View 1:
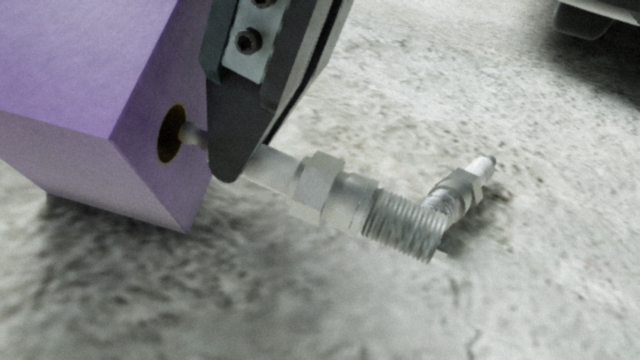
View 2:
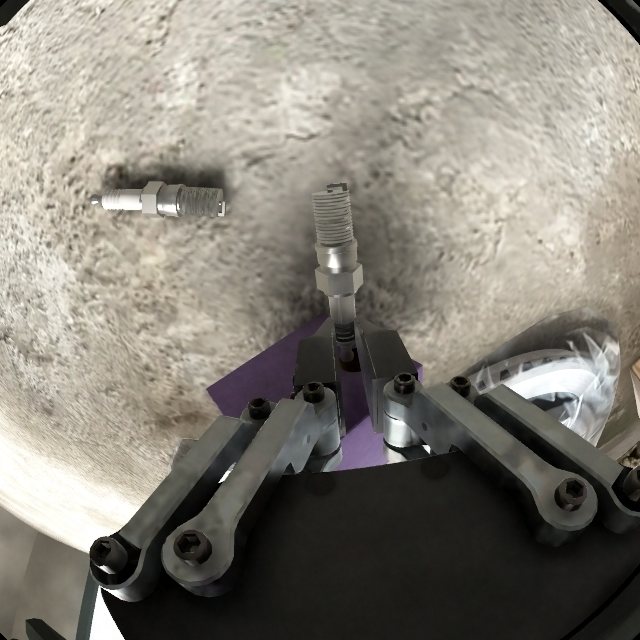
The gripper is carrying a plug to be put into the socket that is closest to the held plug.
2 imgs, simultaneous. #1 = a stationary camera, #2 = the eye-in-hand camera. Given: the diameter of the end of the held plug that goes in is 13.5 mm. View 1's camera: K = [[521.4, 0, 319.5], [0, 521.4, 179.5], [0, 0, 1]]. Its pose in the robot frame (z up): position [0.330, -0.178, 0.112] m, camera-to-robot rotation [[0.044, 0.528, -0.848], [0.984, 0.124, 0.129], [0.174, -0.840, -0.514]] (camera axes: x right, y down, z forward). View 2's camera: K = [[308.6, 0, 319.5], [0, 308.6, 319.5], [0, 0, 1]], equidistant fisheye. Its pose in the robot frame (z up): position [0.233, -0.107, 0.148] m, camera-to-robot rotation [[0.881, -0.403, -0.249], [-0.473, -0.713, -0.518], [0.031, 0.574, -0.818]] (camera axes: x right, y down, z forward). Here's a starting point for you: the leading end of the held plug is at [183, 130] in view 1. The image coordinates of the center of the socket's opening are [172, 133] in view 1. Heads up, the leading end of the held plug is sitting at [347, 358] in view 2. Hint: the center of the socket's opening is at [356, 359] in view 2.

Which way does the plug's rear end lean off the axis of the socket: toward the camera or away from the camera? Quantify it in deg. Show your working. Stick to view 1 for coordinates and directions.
If it were straight, the plug would be seen about 68° from end-on
It's seen about 66° from end-on
Its rear end leans 68 - 66 = 2° toward the camera, so its leading end points away from the camera
Final answer: Toward, 2 degrees

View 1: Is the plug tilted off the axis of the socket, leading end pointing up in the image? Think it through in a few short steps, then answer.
Leading end at [183, 130]
50 mm back along its center line: [353, 203]
If it were straight, that would be at [361, 179]
The difference has a component of 25.5 px down in the image
At about 3.85 px/mm, that's 25.5 / 3.85 = 6.6 mm
Its rear end leans asin(6.6 / 50) = 8° that way, so its leading end points up in the image
Final answer: Yes

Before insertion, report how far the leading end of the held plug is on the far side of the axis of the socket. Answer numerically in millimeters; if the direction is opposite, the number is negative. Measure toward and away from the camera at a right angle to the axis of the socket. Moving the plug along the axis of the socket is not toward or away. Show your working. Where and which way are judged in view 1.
View 1: leading end at [183, 130], socket at [172, 133]
View 2: leading end at [347, 358], socket at [356, 359]
Let g be the gap along the axis, d the offset away from view 1's camera, and s the offset downward in view 1
s ≈ -1.6 mm
In view 1 it looks 2.7 mm out along the axis: 0.92 g + 0.39 d = 2.7
In view 2 it looks -4.0 mm across the axis (right is positive): -0.86 d + 0.51 s = -4.0
Solving: g = 1.4 mm, d = 3.7 mm
Final answer: 3.7
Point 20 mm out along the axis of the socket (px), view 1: [243, 153]
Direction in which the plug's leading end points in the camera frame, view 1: [-0.91, -0.39, 0.14]
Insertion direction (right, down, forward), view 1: [-0.96, -0.26, 0.11]
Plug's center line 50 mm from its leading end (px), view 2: [336, 252]
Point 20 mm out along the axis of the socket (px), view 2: [349, 325]
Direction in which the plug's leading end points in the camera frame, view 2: [0.12, 0.86, 0.49]
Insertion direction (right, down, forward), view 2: [0.21, 0.80, 0.57]
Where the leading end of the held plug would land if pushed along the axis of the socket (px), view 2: [347, 360]
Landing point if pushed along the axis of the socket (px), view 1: [178, 129]

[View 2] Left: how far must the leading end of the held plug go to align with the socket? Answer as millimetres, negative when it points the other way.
-4.0

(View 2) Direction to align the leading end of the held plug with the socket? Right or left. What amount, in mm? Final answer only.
Right, 4.0 mm

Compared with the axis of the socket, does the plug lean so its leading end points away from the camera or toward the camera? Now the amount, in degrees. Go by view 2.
Toward, 5 degrees

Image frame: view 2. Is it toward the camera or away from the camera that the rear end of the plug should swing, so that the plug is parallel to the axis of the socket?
Toward

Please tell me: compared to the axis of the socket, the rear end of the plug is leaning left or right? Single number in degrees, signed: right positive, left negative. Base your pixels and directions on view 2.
6

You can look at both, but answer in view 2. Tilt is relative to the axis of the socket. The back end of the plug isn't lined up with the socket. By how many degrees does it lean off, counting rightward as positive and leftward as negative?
+6°
